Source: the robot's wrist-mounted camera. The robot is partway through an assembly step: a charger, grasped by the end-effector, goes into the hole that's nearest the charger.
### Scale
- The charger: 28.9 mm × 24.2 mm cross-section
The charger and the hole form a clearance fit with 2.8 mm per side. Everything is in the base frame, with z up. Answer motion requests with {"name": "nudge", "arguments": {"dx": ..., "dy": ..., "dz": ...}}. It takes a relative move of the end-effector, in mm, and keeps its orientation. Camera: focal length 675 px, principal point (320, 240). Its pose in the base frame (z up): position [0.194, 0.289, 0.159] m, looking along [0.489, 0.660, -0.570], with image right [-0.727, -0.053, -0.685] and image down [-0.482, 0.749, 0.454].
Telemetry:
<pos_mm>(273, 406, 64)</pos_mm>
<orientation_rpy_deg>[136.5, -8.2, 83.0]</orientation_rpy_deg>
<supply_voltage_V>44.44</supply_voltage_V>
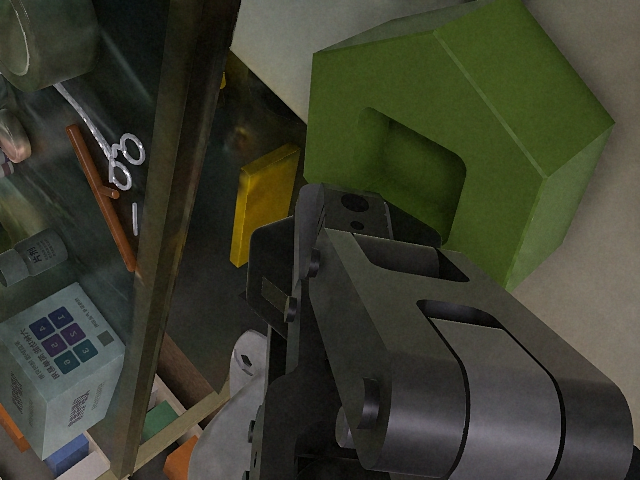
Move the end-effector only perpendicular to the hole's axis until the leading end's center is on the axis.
{"name": "nudge", "arguments": {"dx": 7, "dy": -16, "dz": 0}}
